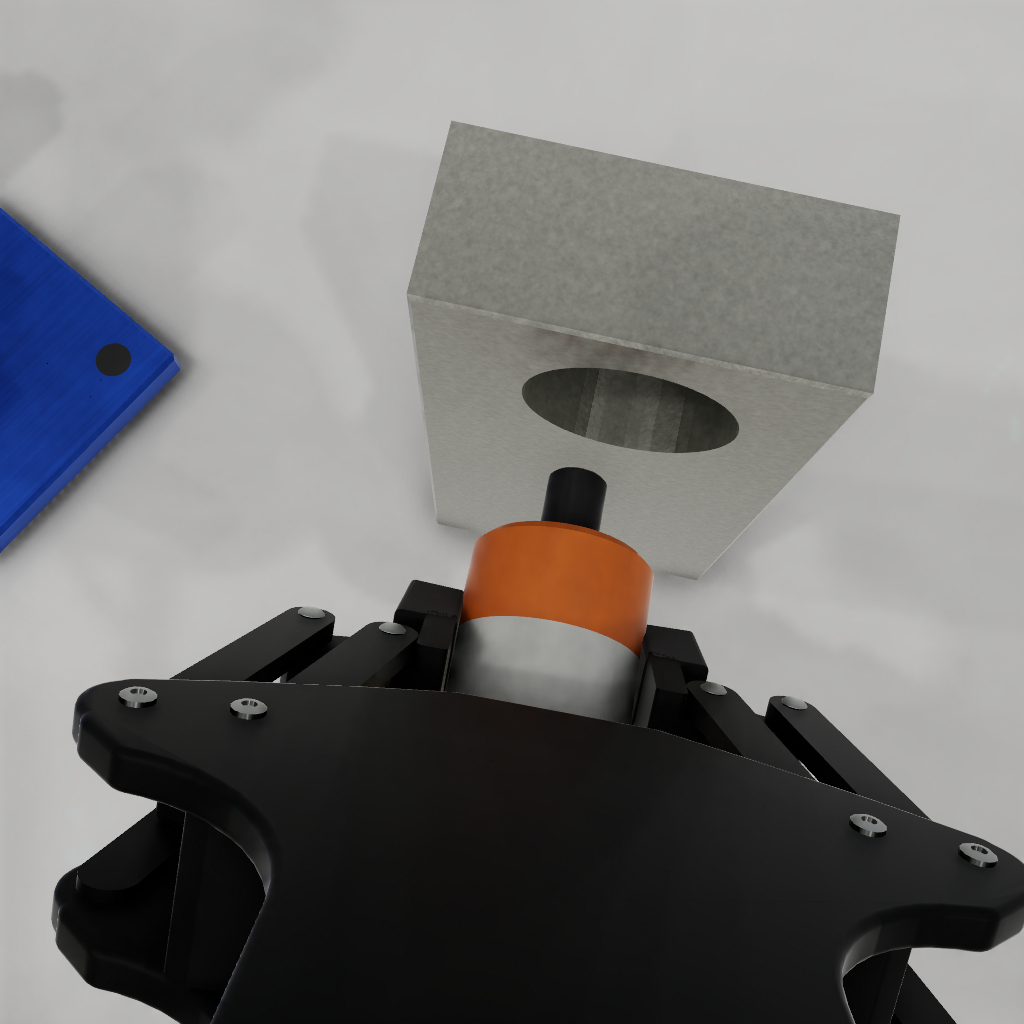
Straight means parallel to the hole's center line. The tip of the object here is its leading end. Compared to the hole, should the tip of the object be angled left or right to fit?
Right.

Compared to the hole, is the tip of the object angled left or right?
Left.

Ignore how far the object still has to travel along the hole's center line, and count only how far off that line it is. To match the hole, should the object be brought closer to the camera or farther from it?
Closer

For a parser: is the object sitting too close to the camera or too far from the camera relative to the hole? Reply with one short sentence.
It is too far from the camera.

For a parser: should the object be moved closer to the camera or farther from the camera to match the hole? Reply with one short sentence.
It should be moved closer to the camera.

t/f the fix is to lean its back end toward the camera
false

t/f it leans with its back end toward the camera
true

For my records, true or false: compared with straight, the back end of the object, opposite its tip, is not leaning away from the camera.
True

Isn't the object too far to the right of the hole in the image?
No
